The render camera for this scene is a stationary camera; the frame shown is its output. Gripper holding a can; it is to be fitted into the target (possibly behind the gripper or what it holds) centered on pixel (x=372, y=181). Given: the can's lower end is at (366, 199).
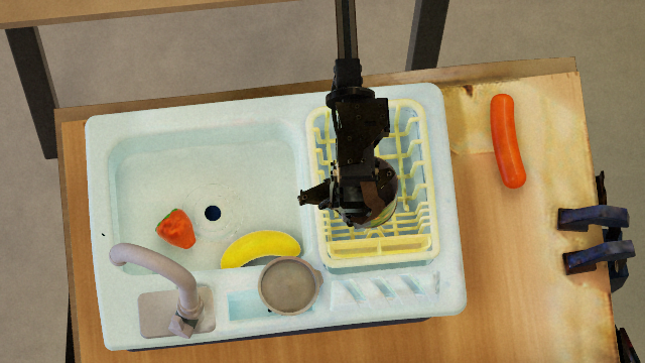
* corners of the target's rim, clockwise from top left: (311, 112), (417, 103), (435, 250), (326, 261)
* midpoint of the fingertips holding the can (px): (341, 192)
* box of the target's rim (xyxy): [311, 103, 435, 261]
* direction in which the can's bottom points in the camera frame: [-0.01, 0.29, 0.96]
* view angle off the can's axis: 17°
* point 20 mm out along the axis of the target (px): (373, 176)
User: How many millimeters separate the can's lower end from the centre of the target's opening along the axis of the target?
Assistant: Hard to tell from this far: roughly 0 to 134 mm. A closer look would settle it.
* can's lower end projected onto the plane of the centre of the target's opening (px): (366, 199)
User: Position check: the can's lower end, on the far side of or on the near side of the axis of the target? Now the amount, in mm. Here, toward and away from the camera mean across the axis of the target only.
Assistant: 21.4 mm to the near side
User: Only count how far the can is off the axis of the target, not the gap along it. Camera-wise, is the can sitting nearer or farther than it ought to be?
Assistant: nearer
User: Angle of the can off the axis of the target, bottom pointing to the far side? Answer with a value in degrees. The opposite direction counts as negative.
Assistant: 0
